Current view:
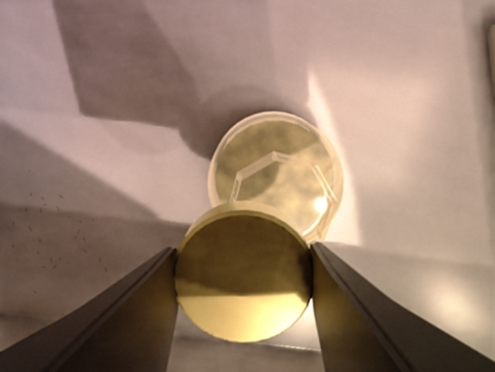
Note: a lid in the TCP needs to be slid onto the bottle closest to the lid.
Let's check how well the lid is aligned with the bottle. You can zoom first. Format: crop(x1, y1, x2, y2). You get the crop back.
crop(120, 72, 420, 372)
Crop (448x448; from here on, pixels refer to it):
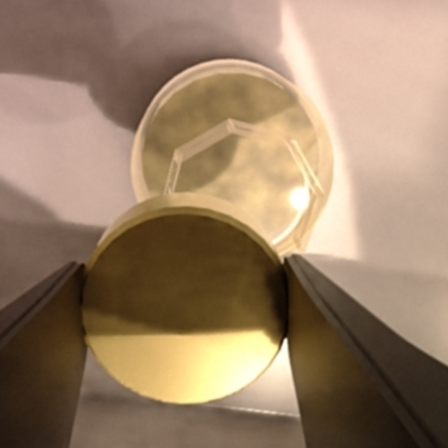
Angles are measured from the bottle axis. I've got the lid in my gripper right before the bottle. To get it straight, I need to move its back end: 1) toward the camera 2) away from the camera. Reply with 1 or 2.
2
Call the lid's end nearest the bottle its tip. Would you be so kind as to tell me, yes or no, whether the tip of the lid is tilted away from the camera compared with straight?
Yes
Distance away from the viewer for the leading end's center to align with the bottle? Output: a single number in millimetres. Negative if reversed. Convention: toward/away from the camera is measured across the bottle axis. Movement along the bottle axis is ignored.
-13.6
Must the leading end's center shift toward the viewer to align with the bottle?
Yes
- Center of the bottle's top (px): (241, 206)
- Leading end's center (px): (185, 286)
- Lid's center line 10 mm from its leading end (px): (184, 312)
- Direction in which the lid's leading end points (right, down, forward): [0.02, -0.21, 0.98]
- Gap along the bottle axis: 4.3 mm
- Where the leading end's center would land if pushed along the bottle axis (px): (186, 275)
